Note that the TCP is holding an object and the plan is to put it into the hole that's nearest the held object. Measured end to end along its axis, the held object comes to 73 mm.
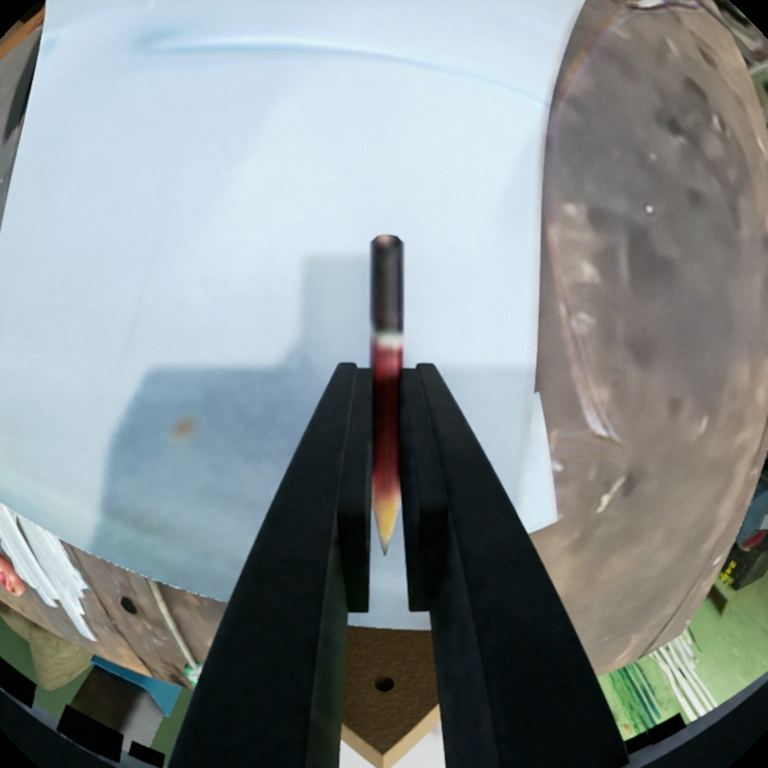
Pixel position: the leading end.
(384,555)

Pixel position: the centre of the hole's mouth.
(384,684)

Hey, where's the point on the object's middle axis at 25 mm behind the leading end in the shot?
(385,460)

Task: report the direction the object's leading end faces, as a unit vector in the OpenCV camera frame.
[-0.01, 0.99, 0.13]

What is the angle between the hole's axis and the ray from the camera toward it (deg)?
29

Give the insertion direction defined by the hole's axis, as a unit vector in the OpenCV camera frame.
[0.00, 0.97, 0.23]

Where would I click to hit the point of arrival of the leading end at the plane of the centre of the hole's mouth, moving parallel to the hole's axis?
(385,680)

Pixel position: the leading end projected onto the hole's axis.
(383,559)

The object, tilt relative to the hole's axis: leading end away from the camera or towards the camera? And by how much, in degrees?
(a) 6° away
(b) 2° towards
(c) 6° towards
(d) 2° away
c

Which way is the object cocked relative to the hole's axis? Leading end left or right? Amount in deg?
1° left

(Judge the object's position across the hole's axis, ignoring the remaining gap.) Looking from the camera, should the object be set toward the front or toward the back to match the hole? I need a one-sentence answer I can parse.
It should be set toward the front.

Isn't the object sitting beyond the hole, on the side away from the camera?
Yes
